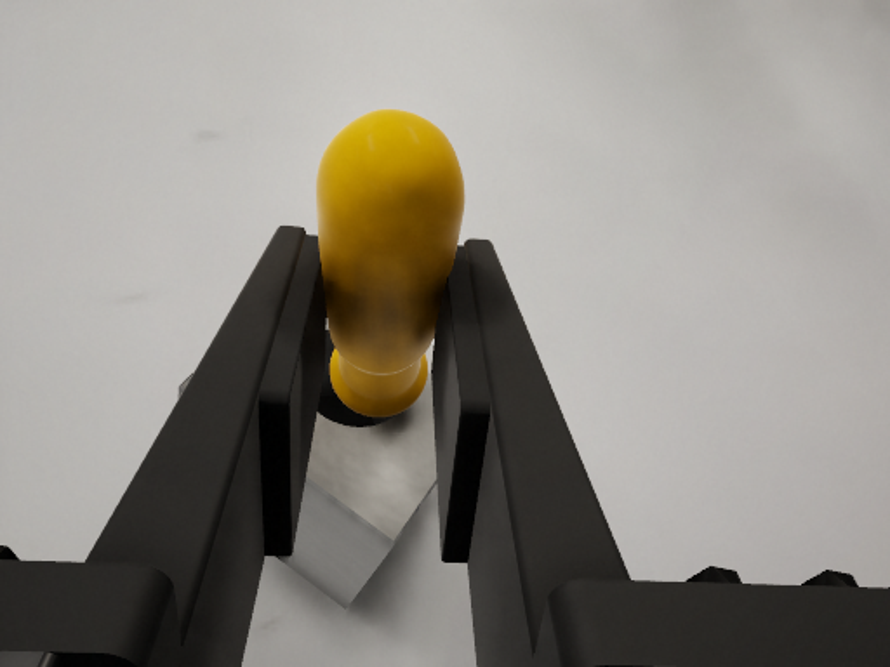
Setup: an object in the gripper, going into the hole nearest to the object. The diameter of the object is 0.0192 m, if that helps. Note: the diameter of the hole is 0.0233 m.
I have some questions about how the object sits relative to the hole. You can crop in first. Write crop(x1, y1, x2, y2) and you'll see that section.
crop(230, 60, 670, 500)
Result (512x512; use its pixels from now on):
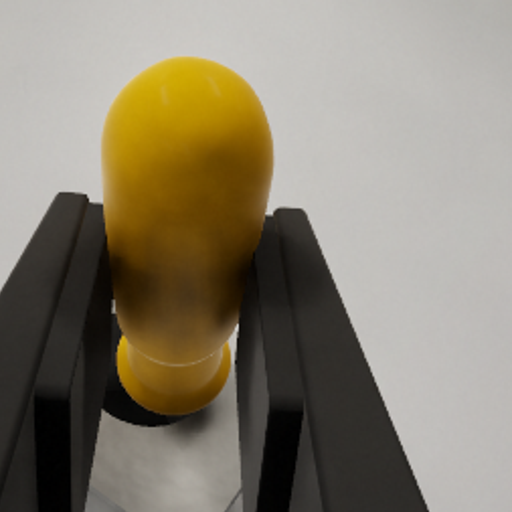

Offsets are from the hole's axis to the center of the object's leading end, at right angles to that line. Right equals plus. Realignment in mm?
-4.2 mm

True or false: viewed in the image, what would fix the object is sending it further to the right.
False

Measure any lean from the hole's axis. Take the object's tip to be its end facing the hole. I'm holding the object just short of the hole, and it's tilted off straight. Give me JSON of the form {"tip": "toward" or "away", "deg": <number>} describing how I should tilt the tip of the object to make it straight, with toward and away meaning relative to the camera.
{"tip": "toward", "deg": 14.6}

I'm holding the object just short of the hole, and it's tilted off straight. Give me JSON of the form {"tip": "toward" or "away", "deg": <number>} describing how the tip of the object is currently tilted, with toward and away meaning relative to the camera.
{"tip": "away", "deg": 14.6}

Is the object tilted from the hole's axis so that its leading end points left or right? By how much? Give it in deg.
6.5° right

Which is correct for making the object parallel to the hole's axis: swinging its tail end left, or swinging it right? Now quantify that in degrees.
6.5° right

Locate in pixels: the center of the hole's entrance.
(146, 365)

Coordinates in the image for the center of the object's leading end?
(174, 363)

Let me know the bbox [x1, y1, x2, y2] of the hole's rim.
[78, 308, 212, 426]

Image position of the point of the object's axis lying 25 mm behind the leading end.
(177, 308)

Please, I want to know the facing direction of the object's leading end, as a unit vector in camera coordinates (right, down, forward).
[-0.10, 0.37, 0.92]

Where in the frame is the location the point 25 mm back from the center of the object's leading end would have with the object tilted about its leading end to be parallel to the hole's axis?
(210, 280)

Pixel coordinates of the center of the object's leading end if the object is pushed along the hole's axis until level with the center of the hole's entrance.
(171, 370)

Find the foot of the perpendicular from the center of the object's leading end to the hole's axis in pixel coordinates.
(149, 358)
